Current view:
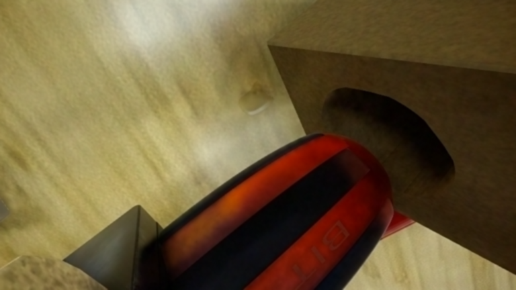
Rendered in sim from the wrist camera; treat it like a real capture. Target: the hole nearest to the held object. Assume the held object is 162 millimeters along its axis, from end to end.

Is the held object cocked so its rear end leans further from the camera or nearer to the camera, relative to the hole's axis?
Further
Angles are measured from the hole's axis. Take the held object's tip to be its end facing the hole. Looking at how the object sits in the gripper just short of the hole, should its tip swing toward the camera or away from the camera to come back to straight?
Its tip should swing 4° away from the camera.
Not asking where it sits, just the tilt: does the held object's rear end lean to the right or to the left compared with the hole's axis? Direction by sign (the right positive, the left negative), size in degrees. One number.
-6
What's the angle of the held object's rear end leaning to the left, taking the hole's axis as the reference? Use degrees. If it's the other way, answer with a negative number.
6
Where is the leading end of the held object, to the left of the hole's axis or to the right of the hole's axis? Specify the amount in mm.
0.1 mm right
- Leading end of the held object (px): (363, 161)
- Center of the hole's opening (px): (377, 145)
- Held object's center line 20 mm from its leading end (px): (294, 221)
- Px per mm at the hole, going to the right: 4.7
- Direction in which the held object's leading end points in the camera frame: [0.77, -0.61, 0.16]
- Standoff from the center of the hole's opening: 5.2 mm
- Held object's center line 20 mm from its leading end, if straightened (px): (302, 229)
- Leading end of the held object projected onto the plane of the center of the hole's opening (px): (377, 145)
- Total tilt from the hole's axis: 7°
